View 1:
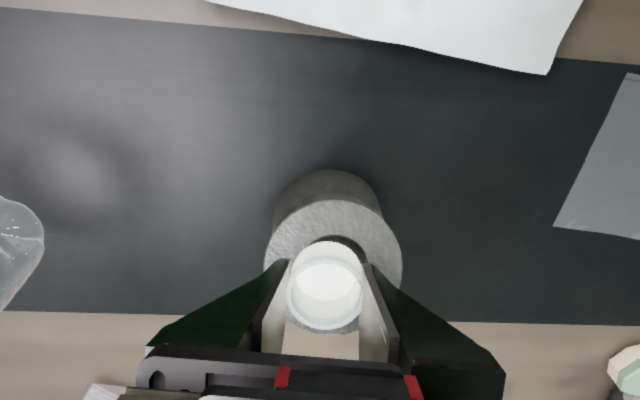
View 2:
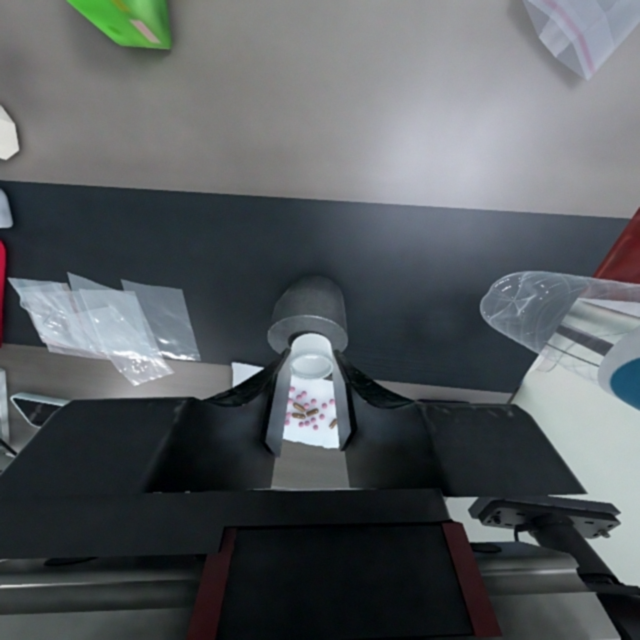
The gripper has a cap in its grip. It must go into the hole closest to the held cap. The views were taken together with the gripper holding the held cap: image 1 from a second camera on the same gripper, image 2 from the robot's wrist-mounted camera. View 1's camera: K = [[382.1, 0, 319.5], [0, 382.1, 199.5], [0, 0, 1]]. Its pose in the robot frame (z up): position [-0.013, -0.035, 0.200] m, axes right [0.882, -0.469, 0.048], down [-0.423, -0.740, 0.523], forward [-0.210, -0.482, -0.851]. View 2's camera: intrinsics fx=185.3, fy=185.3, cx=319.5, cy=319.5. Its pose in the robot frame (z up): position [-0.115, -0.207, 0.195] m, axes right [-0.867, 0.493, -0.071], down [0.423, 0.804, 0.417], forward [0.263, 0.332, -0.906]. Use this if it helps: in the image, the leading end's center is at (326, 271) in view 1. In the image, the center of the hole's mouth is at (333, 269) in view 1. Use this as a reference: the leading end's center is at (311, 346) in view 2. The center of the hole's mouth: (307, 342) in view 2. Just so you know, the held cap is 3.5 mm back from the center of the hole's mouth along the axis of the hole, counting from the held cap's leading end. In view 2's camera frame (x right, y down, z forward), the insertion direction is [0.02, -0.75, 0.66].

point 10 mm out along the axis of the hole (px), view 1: (334, 276)
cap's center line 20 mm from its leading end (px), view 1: (325, 293)
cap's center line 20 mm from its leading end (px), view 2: (311, 367)
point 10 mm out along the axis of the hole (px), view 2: (307, 353)
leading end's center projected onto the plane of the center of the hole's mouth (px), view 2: (311, 342)
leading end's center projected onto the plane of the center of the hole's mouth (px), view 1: (326, 269)
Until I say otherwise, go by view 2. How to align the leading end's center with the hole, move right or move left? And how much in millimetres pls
left, 3.0 mm
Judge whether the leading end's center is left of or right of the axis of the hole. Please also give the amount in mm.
right, 3.0 mm
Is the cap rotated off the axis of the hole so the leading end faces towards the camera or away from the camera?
away
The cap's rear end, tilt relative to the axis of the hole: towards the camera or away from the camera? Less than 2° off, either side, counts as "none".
towards
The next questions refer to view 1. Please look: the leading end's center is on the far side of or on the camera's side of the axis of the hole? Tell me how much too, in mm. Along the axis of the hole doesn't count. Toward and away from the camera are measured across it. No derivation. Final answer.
camera's side, 0.3 mm
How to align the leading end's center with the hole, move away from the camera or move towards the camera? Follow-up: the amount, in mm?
away, 0.3 mm
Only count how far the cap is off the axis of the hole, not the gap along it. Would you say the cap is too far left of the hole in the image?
Yes
